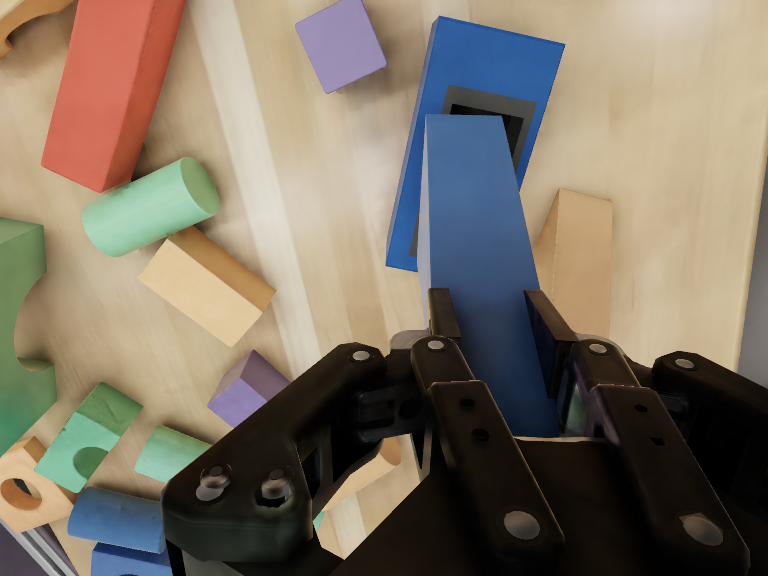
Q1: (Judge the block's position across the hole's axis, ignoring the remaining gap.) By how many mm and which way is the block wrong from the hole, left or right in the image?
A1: 9 mm left
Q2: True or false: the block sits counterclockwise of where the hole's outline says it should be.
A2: True.
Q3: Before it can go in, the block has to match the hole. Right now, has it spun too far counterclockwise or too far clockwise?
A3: counterclockwise
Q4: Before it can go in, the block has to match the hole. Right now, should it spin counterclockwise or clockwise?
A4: clockwise
